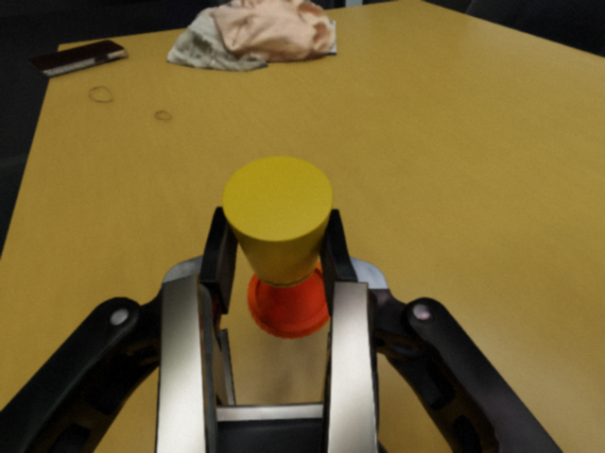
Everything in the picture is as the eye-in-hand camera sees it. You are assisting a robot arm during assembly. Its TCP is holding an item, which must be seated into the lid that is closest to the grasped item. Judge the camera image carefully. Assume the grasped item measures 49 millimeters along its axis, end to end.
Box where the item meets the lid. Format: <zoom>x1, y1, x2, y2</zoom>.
<zoom>130, 120, 380, 370</zoom>
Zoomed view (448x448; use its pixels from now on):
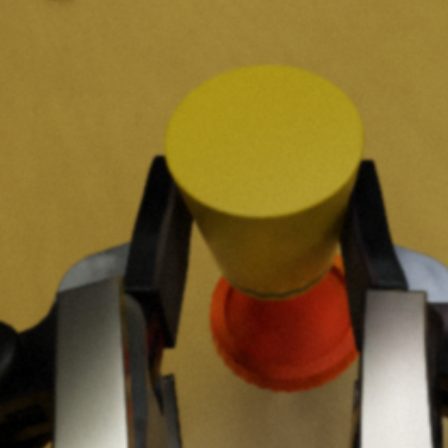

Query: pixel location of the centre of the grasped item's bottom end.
(275, 245)

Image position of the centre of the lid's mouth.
(289, 302)

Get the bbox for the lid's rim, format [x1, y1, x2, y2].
[225, 250, 353, 364]

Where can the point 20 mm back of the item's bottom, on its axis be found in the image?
(271, 207)

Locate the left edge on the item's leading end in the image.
(214, 250)

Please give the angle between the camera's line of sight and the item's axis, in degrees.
29°

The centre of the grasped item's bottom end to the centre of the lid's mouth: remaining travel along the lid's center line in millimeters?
20.3 mm

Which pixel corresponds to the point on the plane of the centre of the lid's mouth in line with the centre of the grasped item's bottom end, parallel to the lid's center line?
(279, 283)

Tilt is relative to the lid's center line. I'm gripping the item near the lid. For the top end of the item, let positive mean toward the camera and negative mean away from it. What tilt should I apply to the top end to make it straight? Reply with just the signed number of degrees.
-7

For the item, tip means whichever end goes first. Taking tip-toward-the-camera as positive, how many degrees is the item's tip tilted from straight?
-7 degrees

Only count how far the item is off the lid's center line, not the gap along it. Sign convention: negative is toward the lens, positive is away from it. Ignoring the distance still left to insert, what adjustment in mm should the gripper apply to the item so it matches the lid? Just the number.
-7.1
